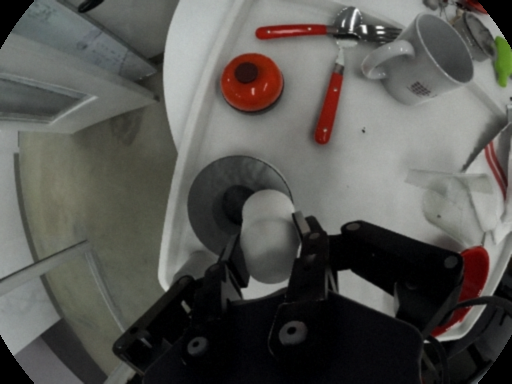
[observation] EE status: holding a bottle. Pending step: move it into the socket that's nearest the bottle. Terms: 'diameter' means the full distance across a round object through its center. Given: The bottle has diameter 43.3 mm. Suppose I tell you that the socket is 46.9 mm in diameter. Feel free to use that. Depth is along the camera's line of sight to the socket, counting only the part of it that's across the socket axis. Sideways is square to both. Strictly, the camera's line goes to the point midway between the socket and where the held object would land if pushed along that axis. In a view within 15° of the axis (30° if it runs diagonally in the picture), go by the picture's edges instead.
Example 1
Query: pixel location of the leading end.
(268, 213)
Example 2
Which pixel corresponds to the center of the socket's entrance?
(237, 211)
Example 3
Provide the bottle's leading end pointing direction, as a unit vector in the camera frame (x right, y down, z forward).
[0.03, -0.33, 0.94]
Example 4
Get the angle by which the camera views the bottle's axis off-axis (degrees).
25
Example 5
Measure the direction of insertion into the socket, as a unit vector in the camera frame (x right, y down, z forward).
[0.13, -0.14, 0.98]
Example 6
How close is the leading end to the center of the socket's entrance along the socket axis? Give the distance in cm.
Hard to tell at this size: roughly 0 to 1.6 cm. A closer look would settle it.
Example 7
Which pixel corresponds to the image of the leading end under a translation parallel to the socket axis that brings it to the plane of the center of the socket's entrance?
(268, 212)
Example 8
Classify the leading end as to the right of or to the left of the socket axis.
Right
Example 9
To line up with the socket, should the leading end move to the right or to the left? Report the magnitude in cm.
2.3 cm left
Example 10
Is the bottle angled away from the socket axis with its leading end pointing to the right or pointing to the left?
Left
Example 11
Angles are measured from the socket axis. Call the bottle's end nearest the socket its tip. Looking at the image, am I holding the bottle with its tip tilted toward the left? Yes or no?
Yes
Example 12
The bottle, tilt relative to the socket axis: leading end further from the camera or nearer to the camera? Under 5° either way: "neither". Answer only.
Nearer
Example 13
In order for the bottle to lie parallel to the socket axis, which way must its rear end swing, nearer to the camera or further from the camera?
Nearer
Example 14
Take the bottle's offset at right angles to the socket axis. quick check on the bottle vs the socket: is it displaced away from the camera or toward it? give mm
toward the camera, 14 mm
